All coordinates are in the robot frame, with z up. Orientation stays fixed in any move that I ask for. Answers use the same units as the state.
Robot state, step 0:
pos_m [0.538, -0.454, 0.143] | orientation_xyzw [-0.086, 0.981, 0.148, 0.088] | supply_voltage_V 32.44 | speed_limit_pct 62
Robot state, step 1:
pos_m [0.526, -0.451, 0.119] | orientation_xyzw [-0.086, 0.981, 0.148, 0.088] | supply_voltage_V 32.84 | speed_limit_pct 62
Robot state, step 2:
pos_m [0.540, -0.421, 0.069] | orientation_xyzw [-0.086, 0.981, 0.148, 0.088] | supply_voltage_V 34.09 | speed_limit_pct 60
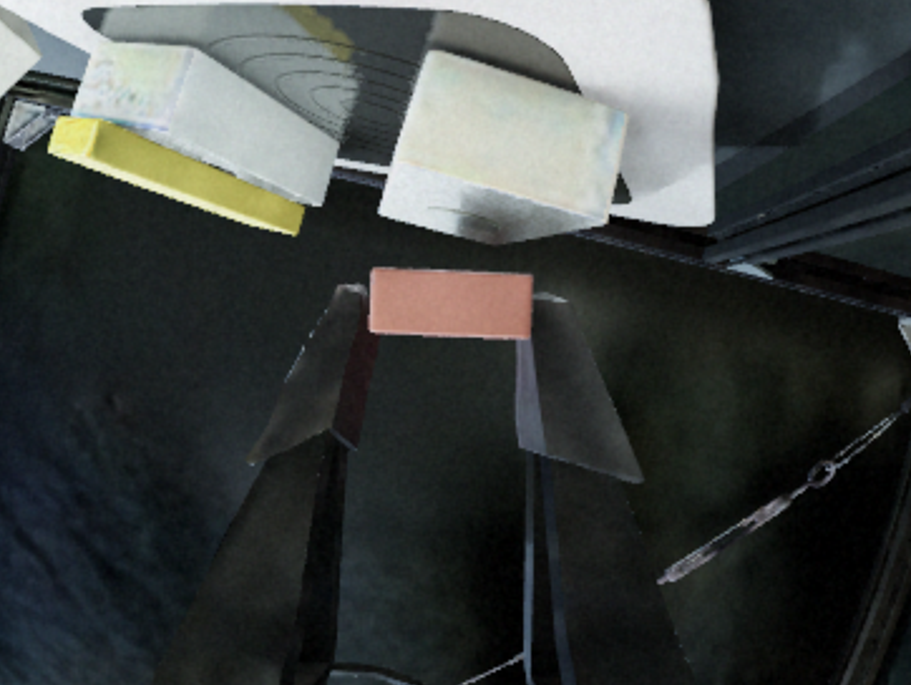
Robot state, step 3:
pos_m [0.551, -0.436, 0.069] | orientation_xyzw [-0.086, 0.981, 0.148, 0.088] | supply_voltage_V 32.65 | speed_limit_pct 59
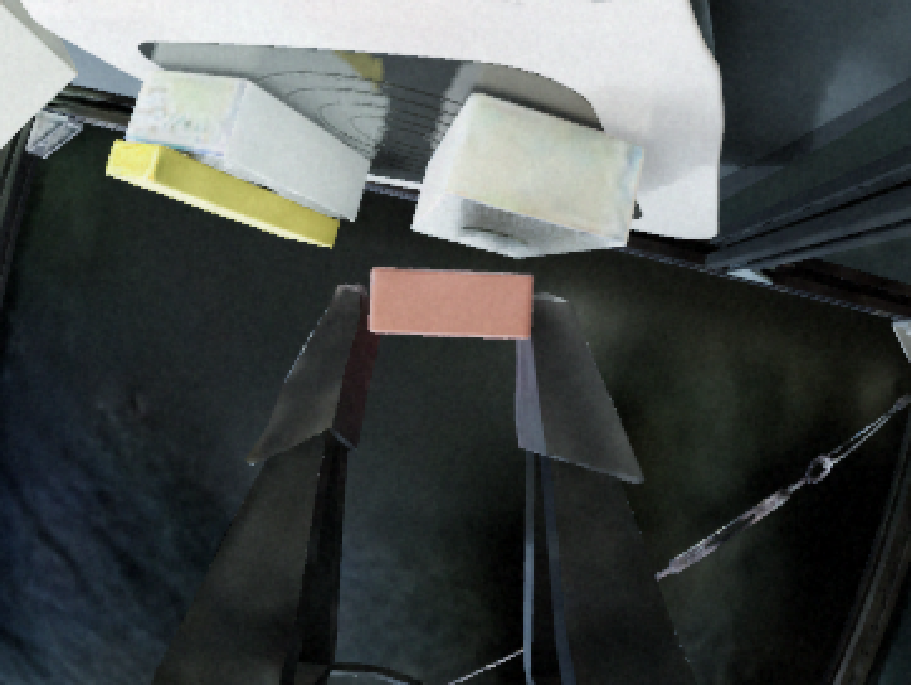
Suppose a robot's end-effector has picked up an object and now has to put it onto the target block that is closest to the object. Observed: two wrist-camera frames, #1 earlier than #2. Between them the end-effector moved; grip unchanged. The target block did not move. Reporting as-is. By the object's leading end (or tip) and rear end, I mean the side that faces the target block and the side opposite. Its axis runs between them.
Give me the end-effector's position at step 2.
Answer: [0.540, -0.421, 0.069]
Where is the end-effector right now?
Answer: [0.551, -0.436, 0.069]
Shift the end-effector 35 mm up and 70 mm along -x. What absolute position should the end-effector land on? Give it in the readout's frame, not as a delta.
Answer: [0.481, -0.436, 0.104]
